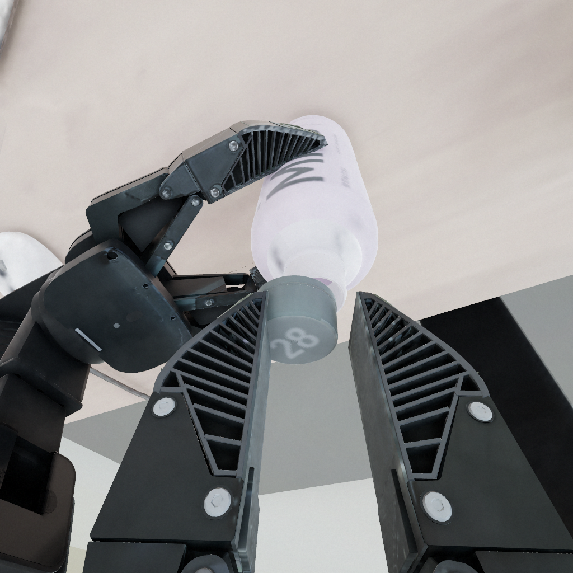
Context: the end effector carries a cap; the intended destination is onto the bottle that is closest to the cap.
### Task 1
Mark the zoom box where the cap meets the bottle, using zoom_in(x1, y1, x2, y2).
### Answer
zoom_in(220, 200, 380, 360)
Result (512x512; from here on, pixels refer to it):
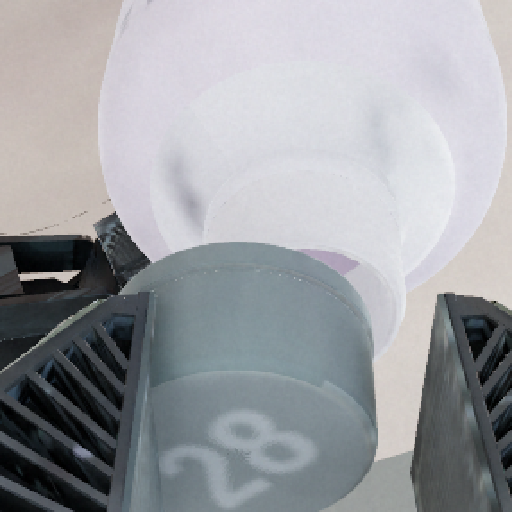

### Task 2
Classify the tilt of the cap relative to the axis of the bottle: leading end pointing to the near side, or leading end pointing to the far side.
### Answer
Near side

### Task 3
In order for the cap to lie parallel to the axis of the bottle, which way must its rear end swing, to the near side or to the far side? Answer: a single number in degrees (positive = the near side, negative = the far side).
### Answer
5

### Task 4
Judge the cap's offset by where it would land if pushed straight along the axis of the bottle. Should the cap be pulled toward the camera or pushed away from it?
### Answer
pushed

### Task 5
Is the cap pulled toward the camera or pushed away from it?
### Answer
pulled

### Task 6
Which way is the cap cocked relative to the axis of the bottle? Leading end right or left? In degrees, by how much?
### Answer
1° left

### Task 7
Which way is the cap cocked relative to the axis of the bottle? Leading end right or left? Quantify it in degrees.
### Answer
1° left

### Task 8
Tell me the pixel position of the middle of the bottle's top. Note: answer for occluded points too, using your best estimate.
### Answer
[304, 317]

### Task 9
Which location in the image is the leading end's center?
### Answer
[239, 335]

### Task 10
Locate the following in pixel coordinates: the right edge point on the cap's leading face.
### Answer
[371, 334]

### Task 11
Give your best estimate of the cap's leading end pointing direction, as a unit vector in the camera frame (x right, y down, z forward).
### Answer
[0.03, -0.71, 0.71]

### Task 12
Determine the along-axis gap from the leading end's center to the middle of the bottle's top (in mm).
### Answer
7.6

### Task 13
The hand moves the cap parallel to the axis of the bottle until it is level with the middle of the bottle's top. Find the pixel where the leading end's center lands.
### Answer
[241, 292]
